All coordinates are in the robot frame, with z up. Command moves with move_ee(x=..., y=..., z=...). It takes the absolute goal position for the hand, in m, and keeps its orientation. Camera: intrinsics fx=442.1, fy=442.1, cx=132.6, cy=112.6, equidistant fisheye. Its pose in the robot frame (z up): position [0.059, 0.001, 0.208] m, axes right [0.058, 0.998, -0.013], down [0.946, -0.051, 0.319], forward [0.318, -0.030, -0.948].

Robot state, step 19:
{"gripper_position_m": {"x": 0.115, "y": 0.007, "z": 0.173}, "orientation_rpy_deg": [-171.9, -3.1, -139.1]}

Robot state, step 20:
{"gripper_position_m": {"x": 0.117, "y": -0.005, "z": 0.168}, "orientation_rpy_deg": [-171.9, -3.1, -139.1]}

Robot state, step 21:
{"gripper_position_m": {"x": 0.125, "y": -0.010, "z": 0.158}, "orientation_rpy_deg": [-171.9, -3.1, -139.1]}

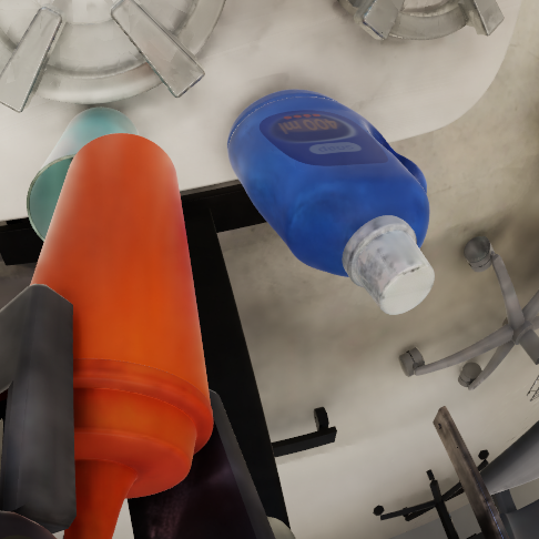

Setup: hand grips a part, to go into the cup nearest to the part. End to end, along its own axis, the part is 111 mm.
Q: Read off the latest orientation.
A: [-171.9, -3.1, -139.1]
